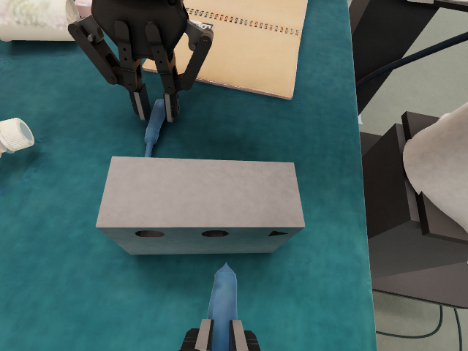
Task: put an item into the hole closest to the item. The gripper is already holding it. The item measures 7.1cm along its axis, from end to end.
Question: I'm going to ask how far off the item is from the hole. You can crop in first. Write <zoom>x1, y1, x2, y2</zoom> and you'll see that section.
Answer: <zoom>90, 141, 300, 351</zoom>
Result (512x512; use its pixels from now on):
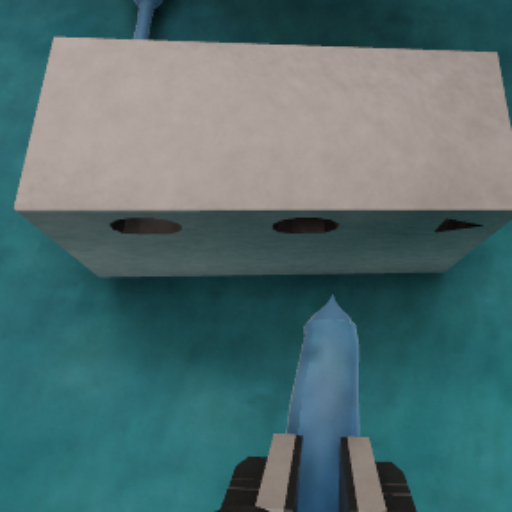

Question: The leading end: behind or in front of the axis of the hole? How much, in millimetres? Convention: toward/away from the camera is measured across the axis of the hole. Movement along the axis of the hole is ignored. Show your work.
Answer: Leading end at (332, 293), hole at (305, 226)
Gap along the axis ≈ 18.3 mm
Pushed straight in, it lands at (331, 226)
Its miss has a component of 0.4 px away from the viewer
Scale that way ≈ 0.94 px/mm
Offset = 0.4 / 0.94 = 0.4 mm
So: 0.4 mm behind

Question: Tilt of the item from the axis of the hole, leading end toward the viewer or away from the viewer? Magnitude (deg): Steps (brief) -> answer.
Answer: If it were straight, the item would be seen about 81° from end-on
It's seen about 72° from end-on
Its rear end leans 81 - 72 = 9° toward the viewer, so its leading end points away from the viewer
So: 9° away

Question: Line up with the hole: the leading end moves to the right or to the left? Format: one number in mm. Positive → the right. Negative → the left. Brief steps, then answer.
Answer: Leading end at (332, 293), hole at (305, 226)
Gap along the axis ≈ 18.3 mm
Pushed straight in, it lands at (331, 226)
Its miss has a component of 25.5 px to the right
Scale that way ≈ 3.53 px/mm
Offset = 25.5 / 3.53 = 7.2 mm
So: -7.2

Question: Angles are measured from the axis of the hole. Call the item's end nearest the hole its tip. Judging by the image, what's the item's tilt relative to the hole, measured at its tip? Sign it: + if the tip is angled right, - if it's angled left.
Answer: 6°

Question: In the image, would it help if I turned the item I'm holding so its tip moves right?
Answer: No

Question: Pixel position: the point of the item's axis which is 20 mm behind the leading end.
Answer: (326, 373)

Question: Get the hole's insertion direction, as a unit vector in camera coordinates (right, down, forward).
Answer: [-0.04, -0.88, 0.47]

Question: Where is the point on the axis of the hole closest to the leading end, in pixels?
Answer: (305, 294)
